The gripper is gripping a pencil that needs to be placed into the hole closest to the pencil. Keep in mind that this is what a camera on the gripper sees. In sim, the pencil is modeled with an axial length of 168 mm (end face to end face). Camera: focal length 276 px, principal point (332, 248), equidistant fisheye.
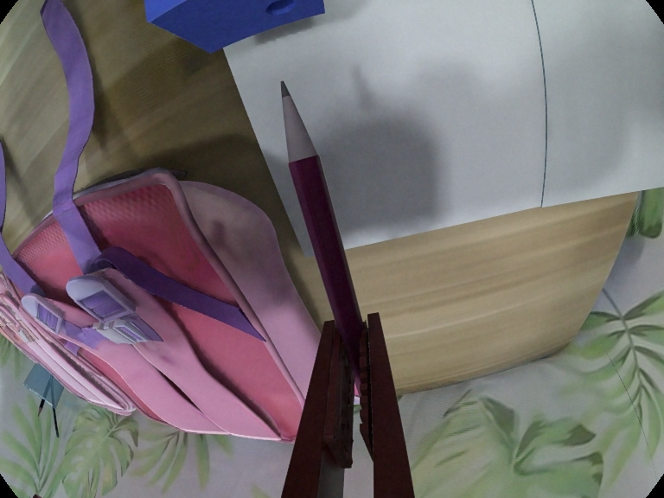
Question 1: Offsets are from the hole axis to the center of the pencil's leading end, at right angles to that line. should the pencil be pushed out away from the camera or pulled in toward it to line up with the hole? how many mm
pushed out away from the camera, 7.9 mm

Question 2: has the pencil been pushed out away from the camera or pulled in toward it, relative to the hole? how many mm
pulled in toward the camera, 7.9 mm

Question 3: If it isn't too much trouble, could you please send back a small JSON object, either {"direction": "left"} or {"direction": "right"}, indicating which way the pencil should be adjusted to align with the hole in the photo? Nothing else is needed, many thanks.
{"direction": "right"}
